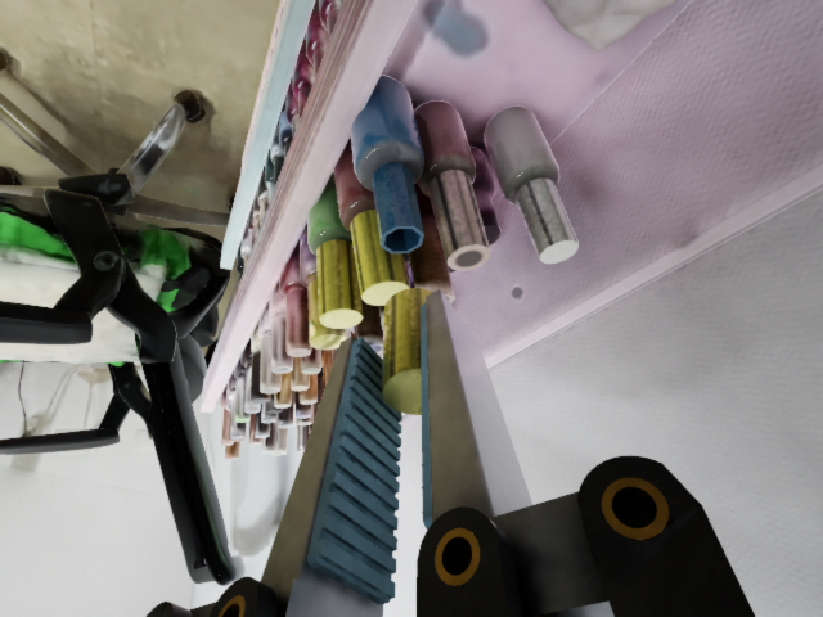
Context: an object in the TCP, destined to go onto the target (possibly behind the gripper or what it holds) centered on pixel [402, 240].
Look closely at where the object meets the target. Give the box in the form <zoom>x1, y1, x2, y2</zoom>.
<zoom>230, 170, 550, 490</zoom>
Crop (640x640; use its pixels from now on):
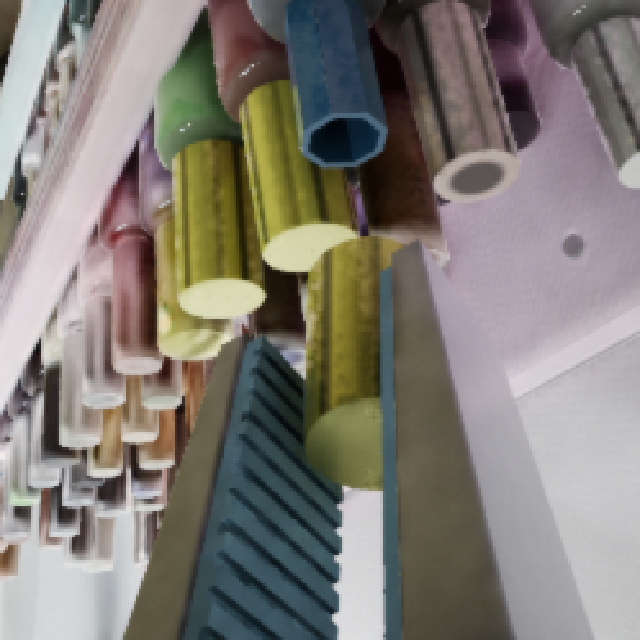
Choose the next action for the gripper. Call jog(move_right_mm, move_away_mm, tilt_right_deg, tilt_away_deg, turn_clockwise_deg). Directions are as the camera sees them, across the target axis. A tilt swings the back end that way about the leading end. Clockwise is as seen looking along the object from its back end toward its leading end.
jog(-0.1, -6.8, 4, 22, 0)
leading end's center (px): (368, 283)
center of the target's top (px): (344, 141)
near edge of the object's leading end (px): (362, 235)
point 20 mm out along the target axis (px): (359, 234)
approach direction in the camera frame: [-0.14, -0.87, 0.47]
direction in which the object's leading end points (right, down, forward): [-0.03, -0.63, 0.77]
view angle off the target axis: 52°
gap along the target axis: 25.9 mm
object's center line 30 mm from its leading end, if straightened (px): (398, 454)
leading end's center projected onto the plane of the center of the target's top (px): (348, 163)
